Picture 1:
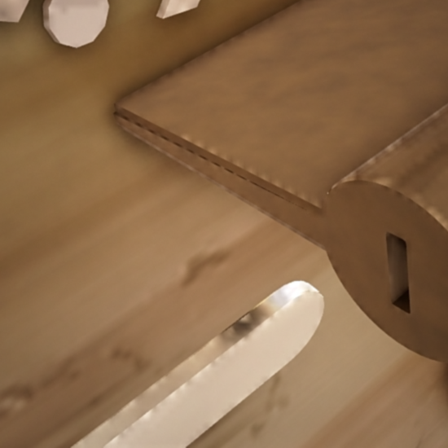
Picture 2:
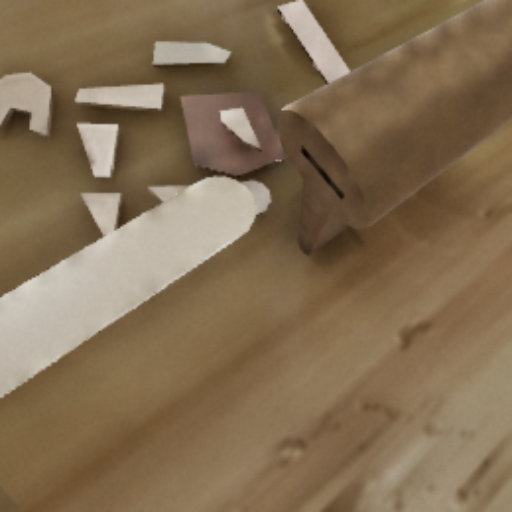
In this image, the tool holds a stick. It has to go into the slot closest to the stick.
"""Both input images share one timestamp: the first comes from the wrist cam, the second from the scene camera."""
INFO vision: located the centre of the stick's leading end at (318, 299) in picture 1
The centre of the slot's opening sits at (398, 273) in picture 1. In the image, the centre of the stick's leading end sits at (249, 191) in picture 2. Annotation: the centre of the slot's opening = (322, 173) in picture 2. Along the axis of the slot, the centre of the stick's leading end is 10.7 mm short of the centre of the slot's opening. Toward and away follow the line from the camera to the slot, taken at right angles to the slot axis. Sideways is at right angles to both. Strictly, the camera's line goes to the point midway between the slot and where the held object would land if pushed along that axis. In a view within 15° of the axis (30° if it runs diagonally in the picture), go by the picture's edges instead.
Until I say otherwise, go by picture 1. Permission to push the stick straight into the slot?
Not yet. Twist the stick 10° counterclockwise, as seen from its back end. Shift the stick 3 mm down in the image and 3 mm away from the camera. Then push it straight in.
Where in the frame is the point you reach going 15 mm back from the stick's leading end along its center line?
(200, 392)
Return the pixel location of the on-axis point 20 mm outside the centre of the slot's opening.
(261, 388)
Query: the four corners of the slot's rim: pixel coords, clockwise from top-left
(385, 230), (406, 241), (410, 314), (391, 303)
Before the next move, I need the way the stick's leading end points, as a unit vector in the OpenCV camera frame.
[0.75, -0.50, 0.43]
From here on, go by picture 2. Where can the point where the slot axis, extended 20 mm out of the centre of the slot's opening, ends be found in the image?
(209, 245)
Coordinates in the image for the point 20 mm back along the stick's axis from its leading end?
(118, 272)
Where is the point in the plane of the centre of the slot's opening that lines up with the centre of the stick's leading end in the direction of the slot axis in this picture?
(306, 156)
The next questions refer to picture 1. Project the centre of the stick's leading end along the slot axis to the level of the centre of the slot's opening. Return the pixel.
(389, 242)
